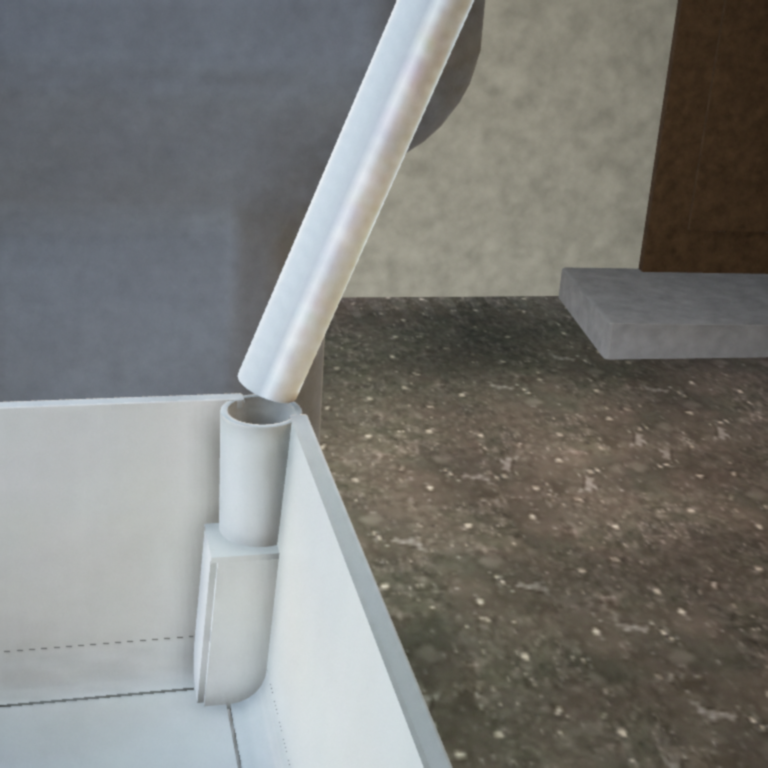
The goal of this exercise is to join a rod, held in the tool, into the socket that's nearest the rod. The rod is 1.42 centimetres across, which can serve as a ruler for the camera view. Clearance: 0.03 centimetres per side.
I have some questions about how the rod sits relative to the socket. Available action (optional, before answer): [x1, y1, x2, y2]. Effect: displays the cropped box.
[130, 230, 430, 530]
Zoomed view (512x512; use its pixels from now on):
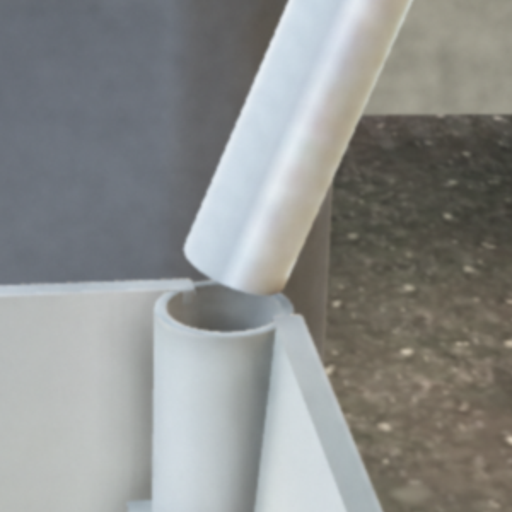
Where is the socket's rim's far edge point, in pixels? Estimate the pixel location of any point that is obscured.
(225, 284)
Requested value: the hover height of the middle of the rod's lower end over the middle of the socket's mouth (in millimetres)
3.8
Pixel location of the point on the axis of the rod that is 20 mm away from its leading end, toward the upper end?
(291, 136)
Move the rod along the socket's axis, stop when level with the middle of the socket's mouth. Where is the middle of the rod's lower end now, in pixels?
(232, 294)
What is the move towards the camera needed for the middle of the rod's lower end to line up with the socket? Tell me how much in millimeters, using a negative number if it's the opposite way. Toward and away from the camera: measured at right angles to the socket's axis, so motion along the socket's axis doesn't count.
4.0
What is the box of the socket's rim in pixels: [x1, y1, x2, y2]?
[167, 284, 280, 331]
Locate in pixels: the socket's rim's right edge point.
(282, 308)
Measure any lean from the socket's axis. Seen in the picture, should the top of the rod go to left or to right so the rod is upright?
left
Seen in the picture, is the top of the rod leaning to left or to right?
right
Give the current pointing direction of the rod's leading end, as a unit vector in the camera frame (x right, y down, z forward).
[-0.40, 0.86, 0.32]
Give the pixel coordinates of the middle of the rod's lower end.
(233, 268)
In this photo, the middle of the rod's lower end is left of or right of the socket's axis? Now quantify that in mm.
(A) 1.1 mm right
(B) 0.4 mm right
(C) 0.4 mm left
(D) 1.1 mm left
A
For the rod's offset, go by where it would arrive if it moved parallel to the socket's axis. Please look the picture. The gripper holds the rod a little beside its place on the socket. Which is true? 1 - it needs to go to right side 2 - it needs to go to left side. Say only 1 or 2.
2
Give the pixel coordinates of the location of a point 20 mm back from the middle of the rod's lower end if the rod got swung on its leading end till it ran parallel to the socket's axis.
(237, 126)
